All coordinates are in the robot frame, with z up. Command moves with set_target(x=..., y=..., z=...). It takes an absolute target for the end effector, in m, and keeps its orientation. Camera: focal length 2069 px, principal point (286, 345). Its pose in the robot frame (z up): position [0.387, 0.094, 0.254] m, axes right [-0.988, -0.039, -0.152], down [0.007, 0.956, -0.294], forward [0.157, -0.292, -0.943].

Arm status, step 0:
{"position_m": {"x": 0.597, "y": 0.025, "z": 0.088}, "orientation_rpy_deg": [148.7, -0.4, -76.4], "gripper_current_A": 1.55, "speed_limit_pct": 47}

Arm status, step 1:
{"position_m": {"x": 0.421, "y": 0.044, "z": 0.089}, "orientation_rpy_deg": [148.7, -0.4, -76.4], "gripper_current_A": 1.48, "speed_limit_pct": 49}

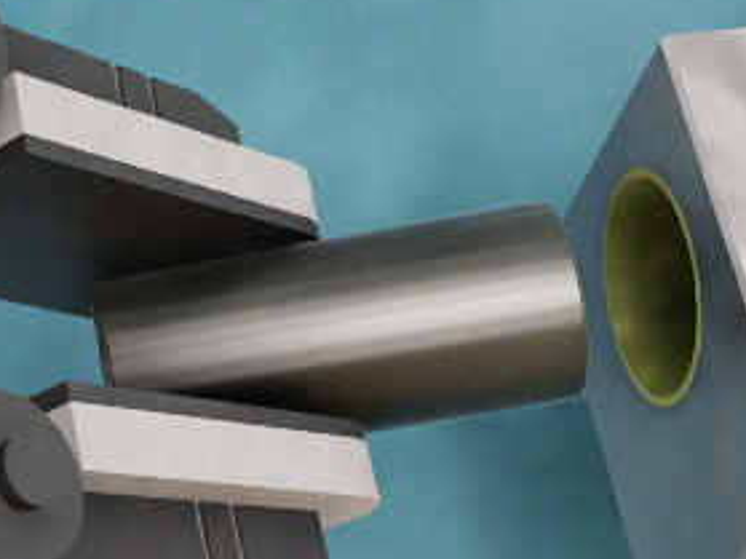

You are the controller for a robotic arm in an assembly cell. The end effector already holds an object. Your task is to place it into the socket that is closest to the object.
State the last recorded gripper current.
1.48 A
